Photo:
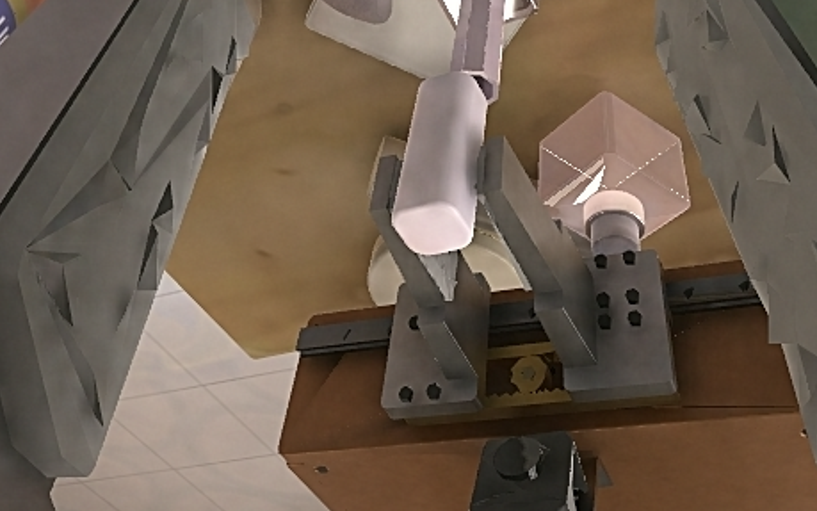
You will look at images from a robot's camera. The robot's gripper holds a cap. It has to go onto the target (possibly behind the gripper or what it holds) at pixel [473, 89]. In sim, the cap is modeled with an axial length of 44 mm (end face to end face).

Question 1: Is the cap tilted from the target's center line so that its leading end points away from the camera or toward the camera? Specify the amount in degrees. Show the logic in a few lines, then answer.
If it were straight, the cap would be seen about 44° from end-on
It's seen about 43° from end-on
Its tail end leans 44 - 43 = 1° toward the camera, so its leading end points away from the camera
Answer: Away, 1°
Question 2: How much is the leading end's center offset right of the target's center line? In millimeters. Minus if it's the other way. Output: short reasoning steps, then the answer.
Leading end at (453, 96), target at (473, 89)
Gap along the axis ≈ 5.2 mm
Pushed straight on, it lands at (455, 82)
Its miss has a component of 18.8 px left
Scale that way ≈ 3.73 px/mm
Offset = 18.8 / 3.73 = 5.0 mm
Answer: -5.0
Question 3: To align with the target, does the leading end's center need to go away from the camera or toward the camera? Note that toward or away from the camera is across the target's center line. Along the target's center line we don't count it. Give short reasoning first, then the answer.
Leading end at (453, 96), target at (473, 89)
Gap along the axis ≈ 5.2 mm
Pushed straight on, it lands at (455, 82)
Its miss has a component of 4.5 px toward the camera
Scale that way ≈ 2.77 px/mm
Offset = 4.5 / 2.77 = 1.6 mm
Answer: Away
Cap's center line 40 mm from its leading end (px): (433, 218)
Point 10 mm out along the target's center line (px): (469, 116)
